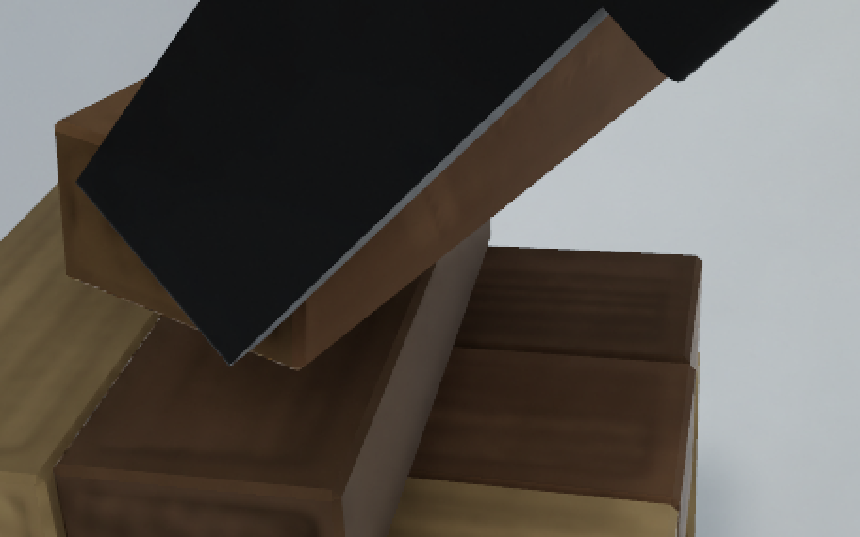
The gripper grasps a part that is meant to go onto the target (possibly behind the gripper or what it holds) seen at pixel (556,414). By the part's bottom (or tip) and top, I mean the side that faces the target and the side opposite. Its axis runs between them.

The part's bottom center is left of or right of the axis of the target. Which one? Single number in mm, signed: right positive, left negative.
-11
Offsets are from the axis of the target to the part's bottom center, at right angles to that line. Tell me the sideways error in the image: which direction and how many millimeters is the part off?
Left, 11 mm
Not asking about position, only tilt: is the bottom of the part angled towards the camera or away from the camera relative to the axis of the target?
Away
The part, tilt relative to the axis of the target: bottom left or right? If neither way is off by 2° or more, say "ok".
Left
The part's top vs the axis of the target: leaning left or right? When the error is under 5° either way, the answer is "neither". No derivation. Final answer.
Right
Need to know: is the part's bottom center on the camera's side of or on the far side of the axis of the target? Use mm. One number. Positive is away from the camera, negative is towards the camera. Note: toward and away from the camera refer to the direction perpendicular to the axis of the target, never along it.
7
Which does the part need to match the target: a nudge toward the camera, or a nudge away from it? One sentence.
It needs a nudge toward the camera.
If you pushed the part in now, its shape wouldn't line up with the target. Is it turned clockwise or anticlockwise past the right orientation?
It's turned clockwise past it.
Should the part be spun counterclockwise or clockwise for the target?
Counterclockwise
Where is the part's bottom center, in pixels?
[415, 159]
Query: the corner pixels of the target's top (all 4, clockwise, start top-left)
[453, 342], [695, 357], [682, 501], [404, 475]
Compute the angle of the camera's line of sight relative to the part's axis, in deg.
63.9°
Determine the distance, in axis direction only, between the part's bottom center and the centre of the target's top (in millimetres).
22 mm
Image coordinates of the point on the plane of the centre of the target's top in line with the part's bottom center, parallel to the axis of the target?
[427, 374]
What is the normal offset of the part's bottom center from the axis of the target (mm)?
13 mm
